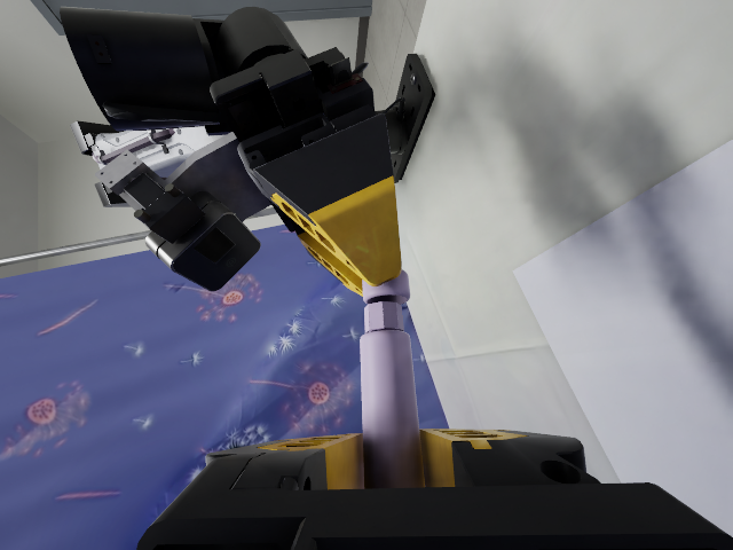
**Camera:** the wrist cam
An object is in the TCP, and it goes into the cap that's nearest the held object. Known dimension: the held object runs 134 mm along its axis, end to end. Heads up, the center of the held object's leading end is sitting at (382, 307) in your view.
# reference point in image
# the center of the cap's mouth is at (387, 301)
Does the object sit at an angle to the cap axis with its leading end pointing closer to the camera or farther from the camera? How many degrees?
1° farther

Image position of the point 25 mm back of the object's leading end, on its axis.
(386, 365)

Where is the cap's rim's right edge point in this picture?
(407, 299)

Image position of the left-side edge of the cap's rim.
(366, 302)

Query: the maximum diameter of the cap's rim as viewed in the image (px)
41

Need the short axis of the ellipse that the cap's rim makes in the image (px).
12

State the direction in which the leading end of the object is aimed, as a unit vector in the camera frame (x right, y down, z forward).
[-0.04, -0.92, 0.40]

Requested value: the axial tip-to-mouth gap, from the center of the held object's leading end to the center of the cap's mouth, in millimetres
2.8

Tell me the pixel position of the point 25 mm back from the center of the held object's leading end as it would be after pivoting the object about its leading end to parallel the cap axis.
(386, 365)

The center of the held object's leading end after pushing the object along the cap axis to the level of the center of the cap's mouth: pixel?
(382, 301)
